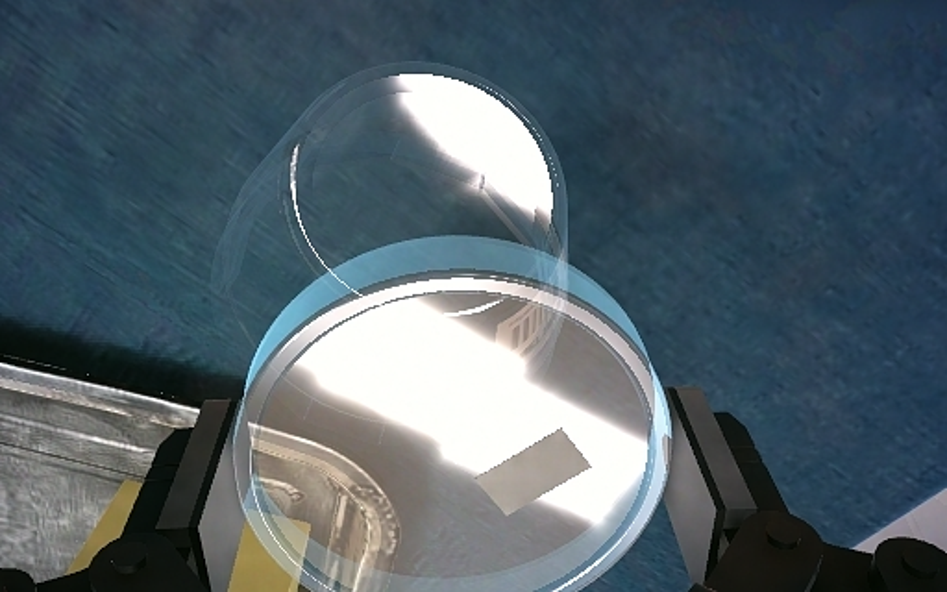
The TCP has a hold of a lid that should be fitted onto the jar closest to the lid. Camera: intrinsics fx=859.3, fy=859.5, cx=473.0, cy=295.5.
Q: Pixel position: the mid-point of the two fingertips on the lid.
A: (454, 416)
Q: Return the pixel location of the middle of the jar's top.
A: (384, 315)
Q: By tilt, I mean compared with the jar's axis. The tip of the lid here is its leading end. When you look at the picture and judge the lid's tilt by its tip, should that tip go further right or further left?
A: The tip should go further right.
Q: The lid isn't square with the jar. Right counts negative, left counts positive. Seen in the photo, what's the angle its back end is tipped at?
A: -8°
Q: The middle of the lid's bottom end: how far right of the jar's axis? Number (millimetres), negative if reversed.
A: +20
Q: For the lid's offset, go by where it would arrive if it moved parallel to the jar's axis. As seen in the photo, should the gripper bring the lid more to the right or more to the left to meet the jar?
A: It should bring it more to the left.
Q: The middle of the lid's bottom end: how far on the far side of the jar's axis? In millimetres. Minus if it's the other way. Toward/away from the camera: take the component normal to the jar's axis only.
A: +5
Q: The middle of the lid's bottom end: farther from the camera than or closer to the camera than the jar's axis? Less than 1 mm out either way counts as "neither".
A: farther
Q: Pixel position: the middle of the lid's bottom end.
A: (452, 425)
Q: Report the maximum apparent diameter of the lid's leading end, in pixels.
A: 412 px
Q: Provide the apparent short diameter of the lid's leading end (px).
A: 340 px
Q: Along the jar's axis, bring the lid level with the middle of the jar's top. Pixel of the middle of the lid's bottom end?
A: (464, 355)
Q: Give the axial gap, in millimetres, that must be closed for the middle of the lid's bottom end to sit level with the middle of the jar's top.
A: 26 mm
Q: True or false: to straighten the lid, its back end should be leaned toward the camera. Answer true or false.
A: false
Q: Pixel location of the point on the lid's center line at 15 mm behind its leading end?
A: (456, 471)
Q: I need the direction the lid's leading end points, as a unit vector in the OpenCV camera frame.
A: [-0.07, -0.45, 0.89]
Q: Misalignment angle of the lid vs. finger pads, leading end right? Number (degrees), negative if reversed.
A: -2
